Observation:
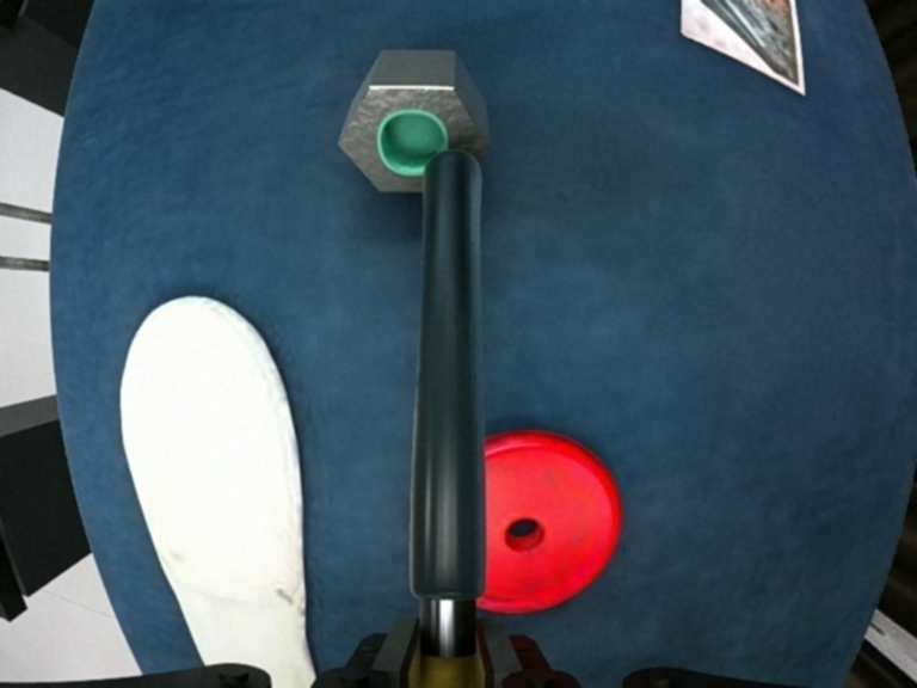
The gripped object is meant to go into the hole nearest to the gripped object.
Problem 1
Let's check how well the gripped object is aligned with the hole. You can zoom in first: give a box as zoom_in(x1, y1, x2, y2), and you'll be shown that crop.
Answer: zoom_in(270, 50, 650, 430)
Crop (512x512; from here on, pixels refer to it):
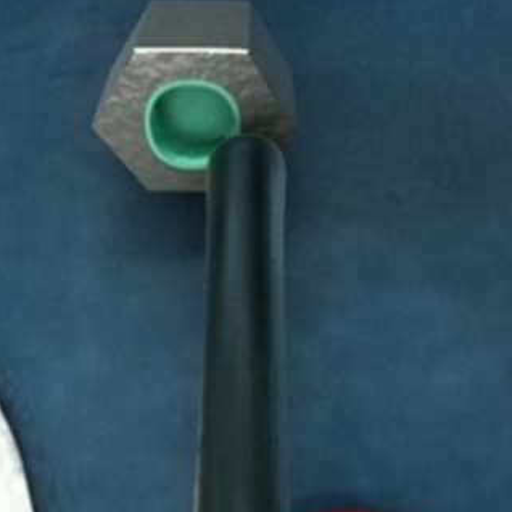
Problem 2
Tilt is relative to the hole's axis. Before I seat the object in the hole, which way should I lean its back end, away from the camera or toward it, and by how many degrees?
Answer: Toward the camera, by 2 degrees.
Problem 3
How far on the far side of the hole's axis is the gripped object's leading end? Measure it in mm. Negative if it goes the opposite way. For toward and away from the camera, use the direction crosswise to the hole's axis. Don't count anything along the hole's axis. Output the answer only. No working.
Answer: 8.0
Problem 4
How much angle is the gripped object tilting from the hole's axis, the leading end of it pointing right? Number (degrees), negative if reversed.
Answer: 0
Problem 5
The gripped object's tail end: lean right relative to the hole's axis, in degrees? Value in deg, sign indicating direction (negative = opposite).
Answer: 0
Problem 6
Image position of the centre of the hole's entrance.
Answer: (192, 126)
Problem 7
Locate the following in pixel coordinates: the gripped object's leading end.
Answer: (246, 164)
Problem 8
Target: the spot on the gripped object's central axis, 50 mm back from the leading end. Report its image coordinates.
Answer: (244, 320)
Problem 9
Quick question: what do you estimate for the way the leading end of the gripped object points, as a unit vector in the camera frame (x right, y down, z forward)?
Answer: [0.00, -0.89, 0.46]
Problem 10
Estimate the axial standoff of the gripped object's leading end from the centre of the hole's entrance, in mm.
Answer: 4.3 mm
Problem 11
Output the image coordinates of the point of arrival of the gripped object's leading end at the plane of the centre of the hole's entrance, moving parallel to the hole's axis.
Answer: (246, 154)
